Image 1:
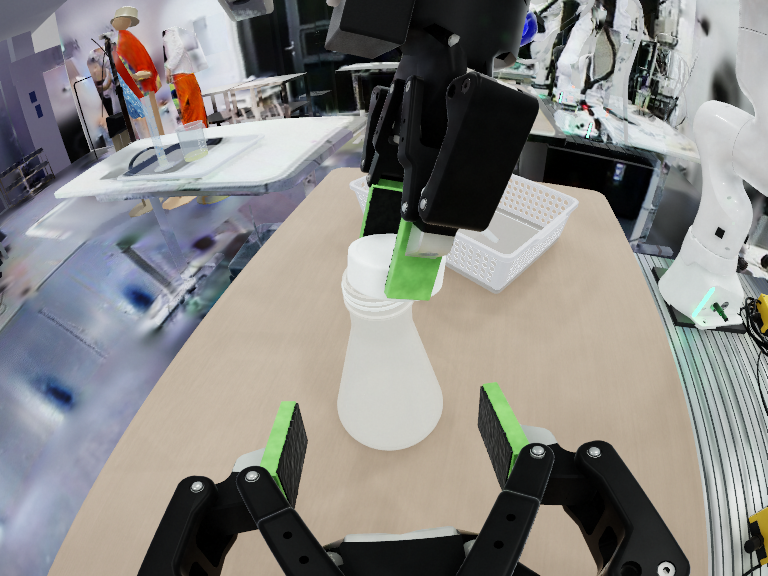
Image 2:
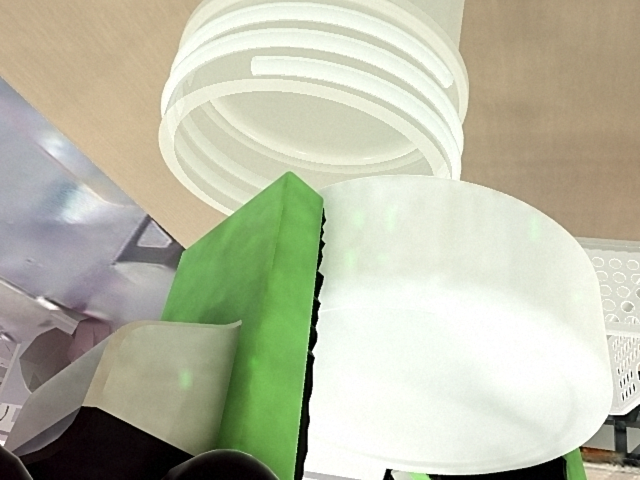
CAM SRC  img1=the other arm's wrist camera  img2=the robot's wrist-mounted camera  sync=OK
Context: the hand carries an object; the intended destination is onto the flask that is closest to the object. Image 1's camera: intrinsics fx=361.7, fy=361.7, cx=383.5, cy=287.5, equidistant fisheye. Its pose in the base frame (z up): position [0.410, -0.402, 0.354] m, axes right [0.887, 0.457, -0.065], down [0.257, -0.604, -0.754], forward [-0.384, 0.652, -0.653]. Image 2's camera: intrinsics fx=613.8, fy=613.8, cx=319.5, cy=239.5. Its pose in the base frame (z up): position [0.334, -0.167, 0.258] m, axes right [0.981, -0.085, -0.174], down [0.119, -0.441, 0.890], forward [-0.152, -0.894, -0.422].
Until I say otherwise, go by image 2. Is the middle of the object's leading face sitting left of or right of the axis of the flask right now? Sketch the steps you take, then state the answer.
Leading end at [414, 296], flask at [302, 176]
Gap along the axis ≈ 12.3 mm
Pushed straight on, it lands at [422, 228]
Its miss has a component of 126.2 px right
Scale that way ≈ 6.18 px/mm
Offset = 126.2 / 6.18 = 20.4 mm
So: Right
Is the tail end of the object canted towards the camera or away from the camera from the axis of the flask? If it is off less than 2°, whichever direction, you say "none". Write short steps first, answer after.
If it were straight, the object would be seen about 69° from end-on
It's seen about 54° from end-on
Its tail end leans 69 - 54 = 15° towards the camera, so its leading end points away from the camera
So: Towards
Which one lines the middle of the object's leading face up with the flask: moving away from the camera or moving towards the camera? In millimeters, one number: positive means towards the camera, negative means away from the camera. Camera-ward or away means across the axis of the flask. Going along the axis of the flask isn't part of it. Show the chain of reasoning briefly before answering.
Image 2: leading end at [414, 296], flask at [302, 176]
Image 1: leading end at [394, 279], flask at [377, 274]
Let g be the gap along the axis, d the offset away from image 2's camera, and s the offset to the right in image 2
s ≈ 20.4 mm
In image 2 it looks 14.9 mm out along the axis: 0.86 g + 0.5 d - 0.06 s = 14.9
In image 1 it looks -3.5 mm out along the axis: 0.78 g - 0.5 d - 0.38 s = -3.5
Solving: g = 12.4 mm, d = 10.9 mm
So: 10.9
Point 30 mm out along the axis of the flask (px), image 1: [373, 235]
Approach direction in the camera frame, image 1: [0.06, 0.75, 0.65]
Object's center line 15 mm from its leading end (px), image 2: [405, 379]
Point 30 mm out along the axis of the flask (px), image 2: [261, 364]
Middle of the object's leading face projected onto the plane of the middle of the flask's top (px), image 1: [395, 295]
